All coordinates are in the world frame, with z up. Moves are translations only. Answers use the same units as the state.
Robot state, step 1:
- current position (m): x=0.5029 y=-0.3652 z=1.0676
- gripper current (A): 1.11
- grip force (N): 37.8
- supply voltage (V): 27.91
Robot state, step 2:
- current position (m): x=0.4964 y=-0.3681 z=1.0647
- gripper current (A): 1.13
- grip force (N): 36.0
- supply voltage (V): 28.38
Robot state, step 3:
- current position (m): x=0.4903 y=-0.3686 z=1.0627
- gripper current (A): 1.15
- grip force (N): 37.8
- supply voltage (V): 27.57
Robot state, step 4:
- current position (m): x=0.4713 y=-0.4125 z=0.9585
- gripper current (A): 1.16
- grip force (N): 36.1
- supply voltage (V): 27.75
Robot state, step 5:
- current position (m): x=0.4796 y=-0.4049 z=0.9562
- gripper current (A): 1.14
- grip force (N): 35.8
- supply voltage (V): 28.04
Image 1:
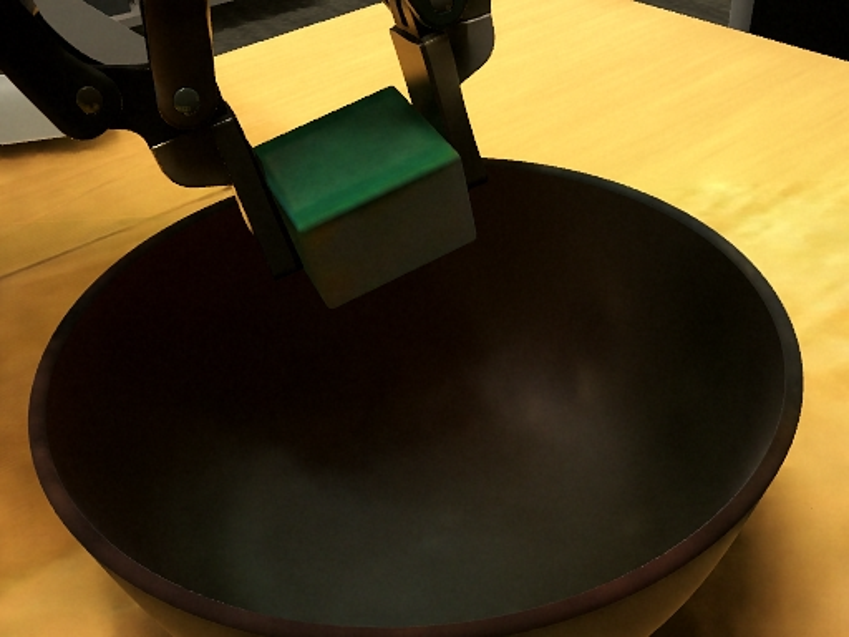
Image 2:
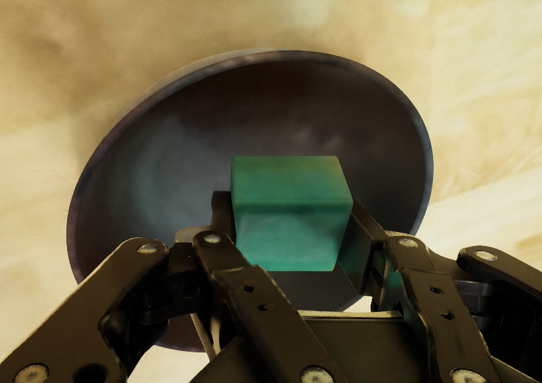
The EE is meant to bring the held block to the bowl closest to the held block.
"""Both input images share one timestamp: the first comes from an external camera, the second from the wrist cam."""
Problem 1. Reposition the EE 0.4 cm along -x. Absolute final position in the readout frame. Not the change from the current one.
x=0.4756 y=-0.4049 z=0.9562
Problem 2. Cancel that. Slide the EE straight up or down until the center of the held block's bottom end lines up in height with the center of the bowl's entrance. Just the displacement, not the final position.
x=0.0000 y=0.0000 z=-0.0069
